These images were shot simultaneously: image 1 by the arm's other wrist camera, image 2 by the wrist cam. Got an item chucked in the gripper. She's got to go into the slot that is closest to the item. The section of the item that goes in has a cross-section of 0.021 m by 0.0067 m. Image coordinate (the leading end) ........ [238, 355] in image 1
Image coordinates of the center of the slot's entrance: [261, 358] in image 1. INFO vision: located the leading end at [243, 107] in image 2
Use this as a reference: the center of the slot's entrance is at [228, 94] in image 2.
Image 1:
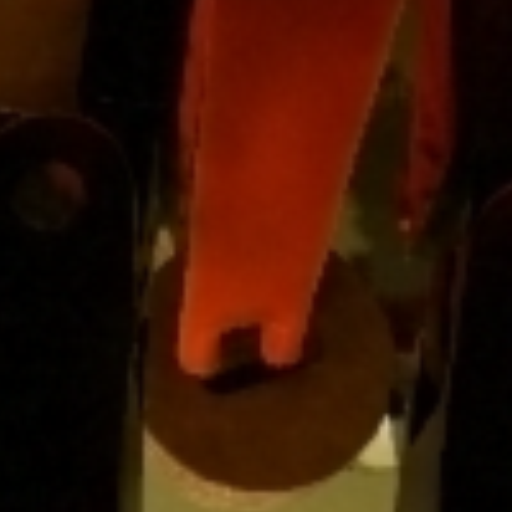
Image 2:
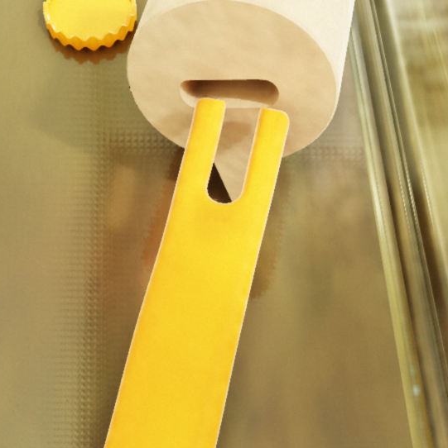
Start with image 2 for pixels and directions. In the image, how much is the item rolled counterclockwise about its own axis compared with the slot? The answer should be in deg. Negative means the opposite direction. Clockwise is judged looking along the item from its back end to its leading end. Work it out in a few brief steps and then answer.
Across its leading end, its midline runs from [198, 99] to [289, 115]
Matched to the slot, that would run from [199, 106] to [290, 108]
So it's rolled about 14° clockwise
So: -14

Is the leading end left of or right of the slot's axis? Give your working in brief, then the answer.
Leading end at [243, 107], slot at [228, 94]
Gap along the axis ≈ 2.7 mm
Pushed straight in, it lands at [245, 98]
Its miss has a component of 18.3 px right
Scale that way ≈ 4.48 px/mm
Offset = 18.3 / 4.48 = 4.1 mm
So: right

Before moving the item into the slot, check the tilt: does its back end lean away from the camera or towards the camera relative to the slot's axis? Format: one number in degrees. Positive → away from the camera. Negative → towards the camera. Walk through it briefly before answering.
If it were straight, the item would be seen about 46° from end-on
It's seen about 54° from end-on
Its back end leans 54 - 46 = 8° away from the camera, so its leading end points towards the camera
So: 8
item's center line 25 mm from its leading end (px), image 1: [246, 308]
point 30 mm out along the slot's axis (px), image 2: [198, 203]
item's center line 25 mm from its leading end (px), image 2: [219, 207]
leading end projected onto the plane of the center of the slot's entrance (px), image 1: [237, 358]

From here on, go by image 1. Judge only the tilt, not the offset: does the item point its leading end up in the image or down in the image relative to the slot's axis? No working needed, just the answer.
down

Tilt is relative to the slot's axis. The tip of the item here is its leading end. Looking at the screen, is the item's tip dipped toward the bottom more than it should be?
Yes
